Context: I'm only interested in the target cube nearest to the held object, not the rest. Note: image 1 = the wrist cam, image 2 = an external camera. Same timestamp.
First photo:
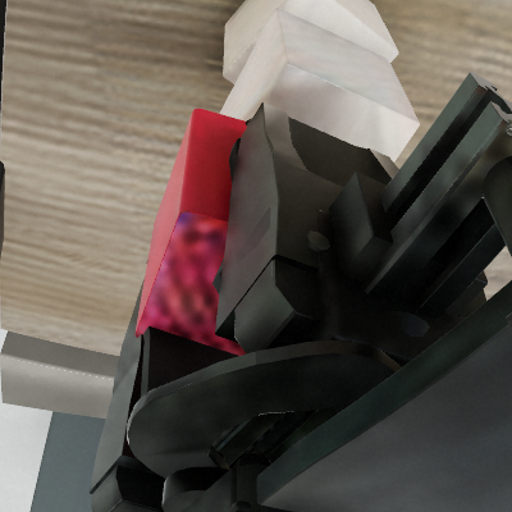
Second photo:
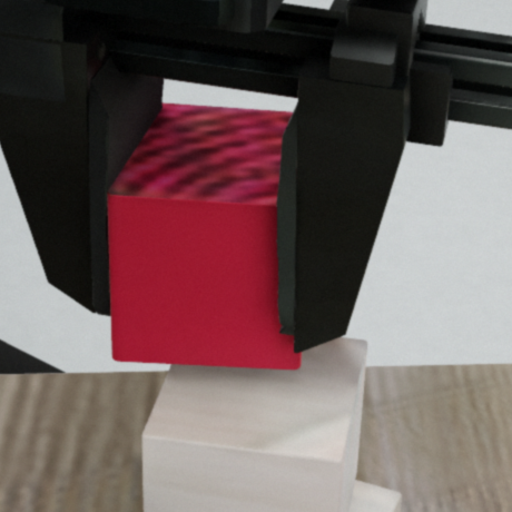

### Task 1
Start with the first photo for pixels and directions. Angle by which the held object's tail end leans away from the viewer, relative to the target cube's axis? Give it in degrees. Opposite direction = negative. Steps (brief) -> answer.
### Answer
If it were straight, the held object would be seen about 36° from end-on
It's seen about 36° from end-on
Its tail end leans 36 - 36 = 0°
Final answer: 0
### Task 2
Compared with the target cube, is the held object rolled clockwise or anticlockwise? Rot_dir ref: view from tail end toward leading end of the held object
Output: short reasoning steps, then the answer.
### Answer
Across its leading end, its midline runs from (171, 170) to (316, 208)
Matched to the target cube, that would run from (174, 162) to (312, 215)
So it's rolled about 7° anticlockwise
Final answer: anticlockwise
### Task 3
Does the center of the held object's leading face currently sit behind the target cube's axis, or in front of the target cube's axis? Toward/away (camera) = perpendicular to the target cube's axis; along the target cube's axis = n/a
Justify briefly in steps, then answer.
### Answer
The first photo: leading end at (245, 189), target cube at (318, 157)
The second photo: leading end at (216, 310), target cube at (261, 383)
Let g be the gap along the axis, d the offset away from the first photo's camera, and s the offset to the right in the first photo
s ≈ -14.4 mm
In the first photo it looks 3.3 mm out along the axis: 0.56 g + 0.82 d + 0.08 s = 3.3
In the second photo it looks 11.6 mm out along the axis: 0.77 g - 0.24 d - 0.59 s = 11.6
Solving: g = 4.7 mm, d = 2.2 mm
Final answer: behind
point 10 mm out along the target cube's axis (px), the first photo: (324, 188)
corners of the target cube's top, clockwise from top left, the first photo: (286, 63), (423, 125), (343, 236), (215, 188)
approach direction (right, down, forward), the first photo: [0.03, -0.50, 0.86]
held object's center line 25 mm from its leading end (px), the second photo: (219, 177)
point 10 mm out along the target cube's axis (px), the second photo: (263, 331)
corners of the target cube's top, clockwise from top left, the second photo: (189, 315), (369, 337), (342, 459), (139, 434)
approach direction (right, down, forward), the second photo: [-0.11, 0.87, 0.49]
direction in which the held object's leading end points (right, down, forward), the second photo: [-0.11, 0.87, 0.49]
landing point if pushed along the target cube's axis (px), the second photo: (216, 333)
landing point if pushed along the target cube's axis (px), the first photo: (245, 175)
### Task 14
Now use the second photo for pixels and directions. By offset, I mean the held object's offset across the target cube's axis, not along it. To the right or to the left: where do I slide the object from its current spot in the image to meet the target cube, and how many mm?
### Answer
To the right, 7.3 mm
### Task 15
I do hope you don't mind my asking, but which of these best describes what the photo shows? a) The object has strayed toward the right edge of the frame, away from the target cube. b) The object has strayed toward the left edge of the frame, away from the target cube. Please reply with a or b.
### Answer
b
